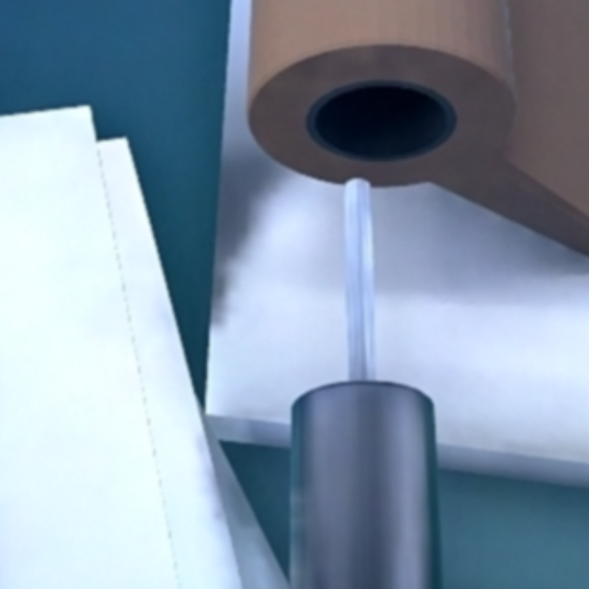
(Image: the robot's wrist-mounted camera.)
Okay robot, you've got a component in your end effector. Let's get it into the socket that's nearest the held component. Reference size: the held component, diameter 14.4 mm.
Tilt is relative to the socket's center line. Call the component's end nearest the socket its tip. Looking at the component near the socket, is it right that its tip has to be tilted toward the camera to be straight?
Yes

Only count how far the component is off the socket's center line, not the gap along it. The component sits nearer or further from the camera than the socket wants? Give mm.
Nearer, 5 mm.

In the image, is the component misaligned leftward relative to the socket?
Yes

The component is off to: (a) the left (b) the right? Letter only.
a
